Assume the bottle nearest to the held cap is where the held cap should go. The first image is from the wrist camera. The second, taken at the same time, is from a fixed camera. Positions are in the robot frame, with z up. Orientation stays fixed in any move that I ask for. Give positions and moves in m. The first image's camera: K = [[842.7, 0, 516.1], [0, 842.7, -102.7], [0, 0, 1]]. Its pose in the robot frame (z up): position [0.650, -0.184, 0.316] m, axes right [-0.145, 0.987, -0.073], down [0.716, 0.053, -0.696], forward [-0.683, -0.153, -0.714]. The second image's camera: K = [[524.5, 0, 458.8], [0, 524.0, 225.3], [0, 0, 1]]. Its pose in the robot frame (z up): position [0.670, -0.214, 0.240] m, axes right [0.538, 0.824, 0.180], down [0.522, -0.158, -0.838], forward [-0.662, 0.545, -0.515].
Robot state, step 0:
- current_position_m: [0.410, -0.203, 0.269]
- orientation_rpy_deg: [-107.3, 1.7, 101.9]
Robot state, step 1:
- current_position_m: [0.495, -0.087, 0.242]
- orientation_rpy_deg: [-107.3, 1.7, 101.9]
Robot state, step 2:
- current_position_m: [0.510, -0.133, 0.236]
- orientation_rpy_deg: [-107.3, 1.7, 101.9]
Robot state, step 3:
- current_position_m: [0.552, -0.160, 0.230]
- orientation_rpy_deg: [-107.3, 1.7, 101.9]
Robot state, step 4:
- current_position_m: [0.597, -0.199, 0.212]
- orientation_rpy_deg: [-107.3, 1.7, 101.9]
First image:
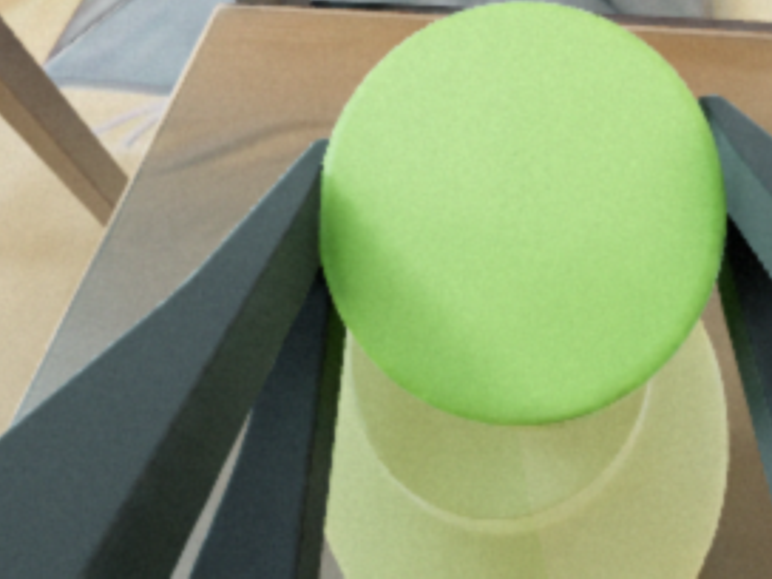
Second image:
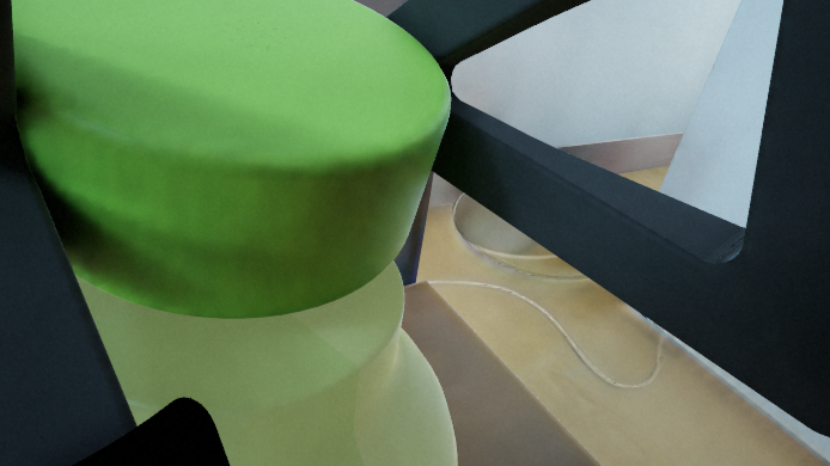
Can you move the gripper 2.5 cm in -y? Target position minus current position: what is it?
[0.000, -0.025, 0.000]
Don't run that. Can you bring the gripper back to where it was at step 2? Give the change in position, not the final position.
[-0.087, 0.066, 0.024]
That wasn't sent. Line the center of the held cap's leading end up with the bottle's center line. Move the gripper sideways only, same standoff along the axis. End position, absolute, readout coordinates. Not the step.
[0.609, -0.202, 0.212]
